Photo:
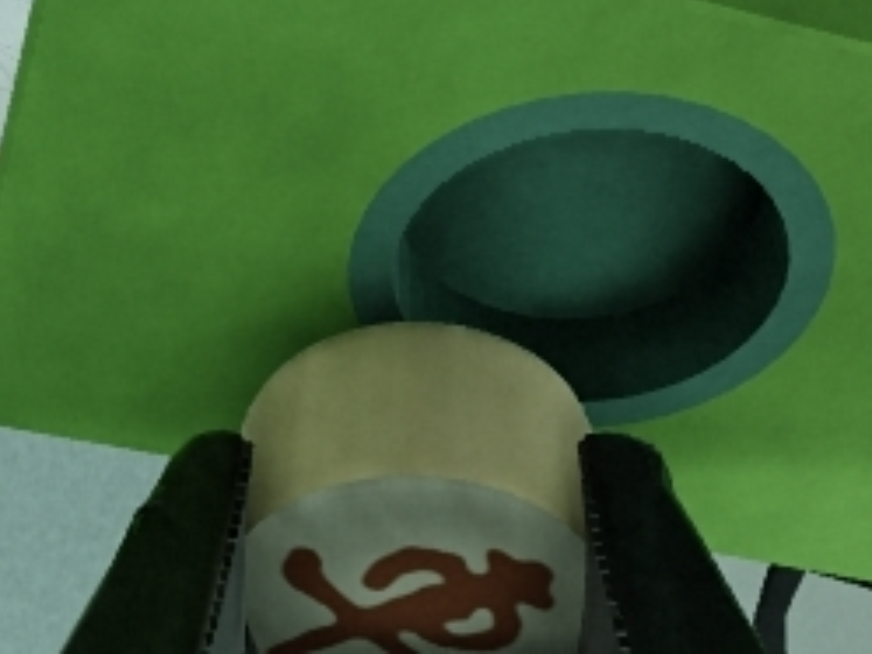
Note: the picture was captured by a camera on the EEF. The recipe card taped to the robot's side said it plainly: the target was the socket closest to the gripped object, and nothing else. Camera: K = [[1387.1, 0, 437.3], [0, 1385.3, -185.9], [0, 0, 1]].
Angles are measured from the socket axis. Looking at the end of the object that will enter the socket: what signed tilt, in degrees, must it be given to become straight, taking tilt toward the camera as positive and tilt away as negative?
5°
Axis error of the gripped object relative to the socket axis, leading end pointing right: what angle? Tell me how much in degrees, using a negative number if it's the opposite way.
1
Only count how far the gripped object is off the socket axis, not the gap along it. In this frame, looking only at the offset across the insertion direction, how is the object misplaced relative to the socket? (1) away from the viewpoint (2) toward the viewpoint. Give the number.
1
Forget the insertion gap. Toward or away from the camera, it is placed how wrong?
Too far away from the camera
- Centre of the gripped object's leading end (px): (417, 442)
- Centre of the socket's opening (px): (591, 275)
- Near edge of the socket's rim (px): (588, 128)
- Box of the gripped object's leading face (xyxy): [242, 313, 592, 557]
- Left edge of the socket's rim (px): (393, 288)
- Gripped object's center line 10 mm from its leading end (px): (414, 574)
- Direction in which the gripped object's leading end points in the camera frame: [0.01, -0.44, 0.90]
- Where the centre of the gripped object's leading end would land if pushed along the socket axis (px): (416, 388)
